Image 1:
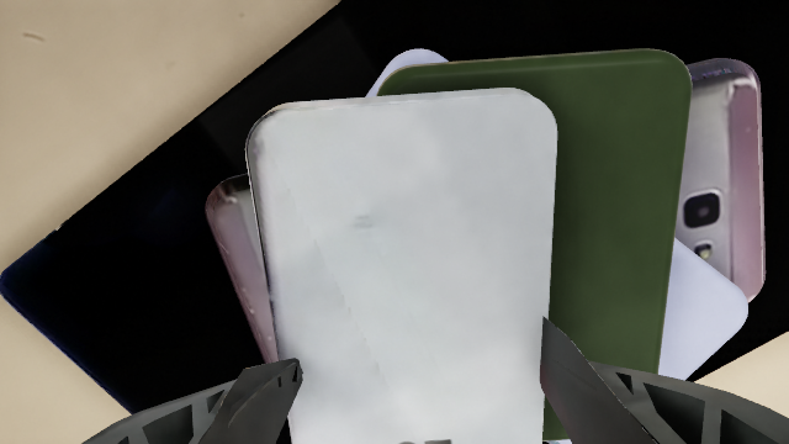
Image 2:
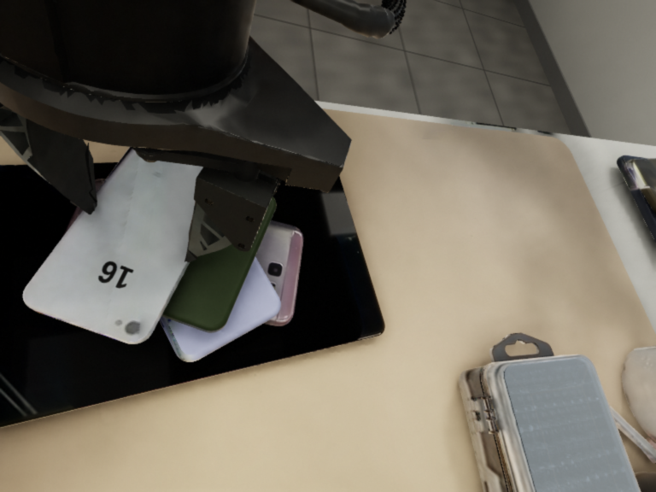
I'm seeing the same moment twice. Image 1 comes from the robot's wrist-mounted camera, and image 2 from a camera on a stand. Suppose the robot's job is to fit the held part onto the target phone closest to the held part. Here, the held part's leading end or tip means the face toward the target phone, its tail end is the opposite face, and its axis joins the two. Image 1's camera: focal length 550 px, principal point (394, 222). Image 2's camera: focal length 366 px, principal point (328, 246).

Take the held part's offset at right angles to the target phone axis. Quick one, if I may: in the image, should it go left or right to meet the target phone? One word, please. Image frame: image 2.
right
